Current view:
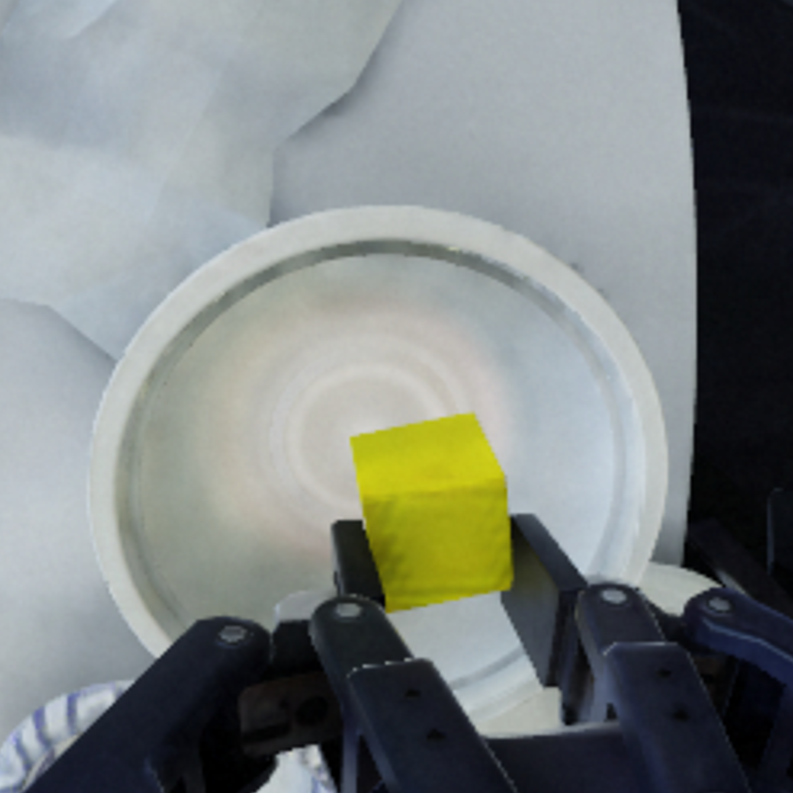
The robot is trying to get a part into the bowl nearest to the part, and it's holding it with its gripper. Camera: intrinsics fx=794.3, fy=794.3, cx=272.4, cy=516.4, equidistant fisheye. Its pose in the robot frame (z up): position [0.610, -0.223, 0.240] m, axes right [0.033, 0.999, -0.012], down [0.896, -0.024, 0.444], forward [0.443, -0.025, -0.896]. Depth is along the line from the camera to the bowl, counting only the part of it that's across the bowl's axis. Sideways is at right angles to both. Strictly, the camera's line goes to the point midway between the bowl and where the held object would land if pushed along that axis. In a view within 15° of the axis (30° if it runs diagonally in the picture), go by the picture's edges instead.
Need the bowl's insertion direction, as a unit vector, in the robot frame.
[0.00, 0.00, -1.00]
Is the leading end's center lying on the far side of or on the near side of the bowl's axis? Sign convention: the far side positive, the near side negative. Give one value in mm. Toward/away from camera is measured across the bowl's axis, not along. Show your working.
Leading end at [420, 476], bowl at [389, 514]
Gap along the axis ≈ 12.7 mm
Pushed straight in, it lands at [412, 456]
Its miss has a component of 48.3 px to the near side
Scale that way ≈ 3.59 px/mm
Offset = 48.3 / 3.59 = 13.5 mm
Final answer: -13.5
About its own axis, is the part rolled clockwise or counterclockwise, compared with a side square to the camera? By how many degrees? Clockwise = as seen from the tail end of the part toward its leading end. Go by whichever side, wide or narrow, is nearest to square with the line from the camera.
7 degrees clockwise
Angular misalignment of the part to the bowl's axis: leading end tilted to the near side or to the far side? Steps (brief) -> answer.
Leading end at [420, 476]
20 mm back along its center line: [435, 524]
If it were straight, that would be at [435, 514]
The difference has a component of 9.6 px to the far side
At about 4.15 px/mm, that's 9.6 / 4.15 = 2.3 mm
Its tail end leans asin(2.3 / 20) = 7° that way, so its leading end points to the near side
Final answer: Near side
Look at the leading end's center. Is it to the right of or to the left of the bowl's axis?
Right
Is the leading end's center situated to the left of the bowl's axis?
No
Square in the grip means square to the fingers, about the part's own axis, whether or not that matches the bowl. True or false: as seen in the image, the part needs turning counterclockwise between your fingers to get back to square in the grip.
False
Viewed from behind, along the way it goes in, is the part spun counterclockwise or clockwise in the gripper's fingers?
counterclockwise
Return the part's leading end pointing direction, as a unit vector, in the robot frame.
[-0.12, -0.01, -0.99]
